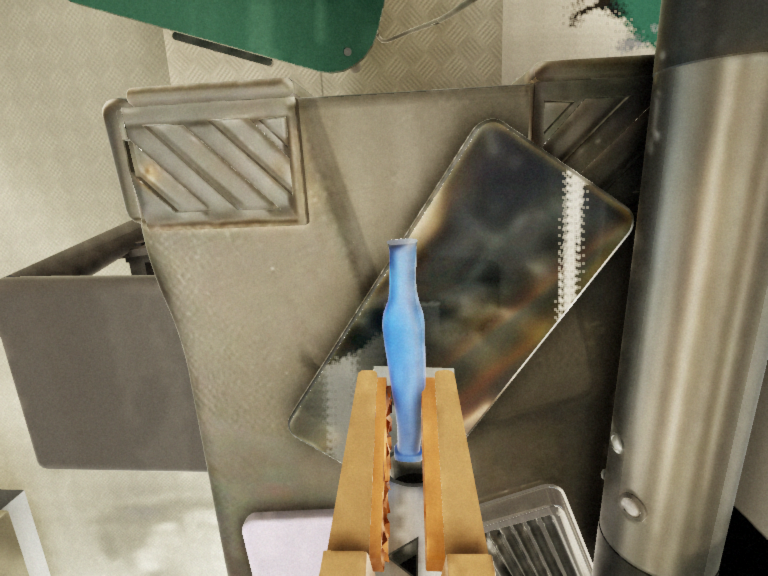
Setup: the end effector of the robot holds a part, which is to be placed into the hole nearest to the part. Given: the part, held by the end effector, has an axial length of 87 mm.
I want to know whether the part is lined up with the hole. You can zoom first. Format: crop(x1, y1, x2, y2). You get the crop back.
crop(370, 400, 470, 500)
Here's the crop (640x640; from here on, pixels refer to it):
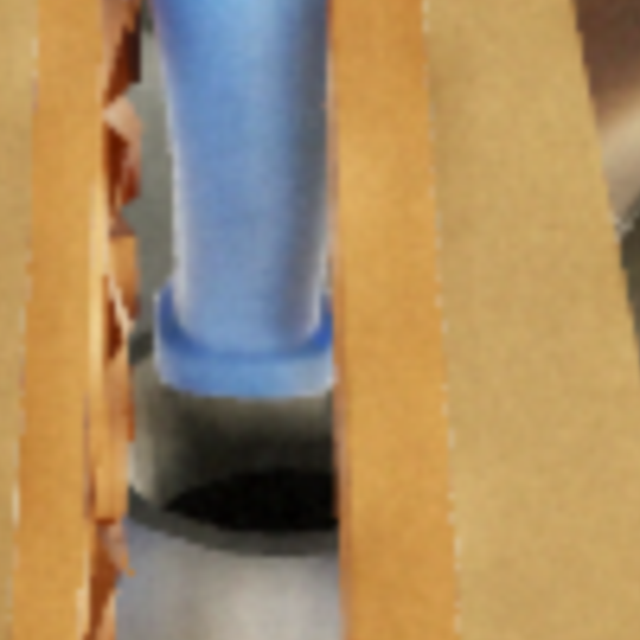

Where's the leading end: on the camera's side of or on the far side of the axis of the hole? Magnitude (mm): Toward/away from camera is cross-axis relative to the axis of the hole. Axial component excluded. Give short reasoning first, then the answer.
Leading end at (247, 381), hole at (255, 422)
Gap along the axis ≈ 0.4 mm
Pushed straight in, it lands at (247, 384)
Its miss has a component of 38.5 px away from the camera
Scale that way ≈ 22.13 px/mm
Offset = 38.5 / 22.13 = 1.7 mm
So: Far side, 1.7 mm

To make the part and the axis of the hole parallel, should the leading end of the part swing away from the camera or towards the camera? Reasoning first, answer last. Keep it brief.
Leading end at (247, 381)
30 mm back along its center line: (234, 94)
If it were straight, that would be at (230, 117)
The difference has a component of 22.8 px away from the camera
At about 25.01 px/mm, that's 22.8 / 25.01 = 0.9 mm
Its tail end leans asin(0.9 / 30) = 2° that way, so its leading end points towards the camera
So: Away

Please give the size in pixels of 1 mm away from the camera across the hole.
22.3

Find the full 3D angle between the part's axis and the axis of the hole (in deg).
2 deg
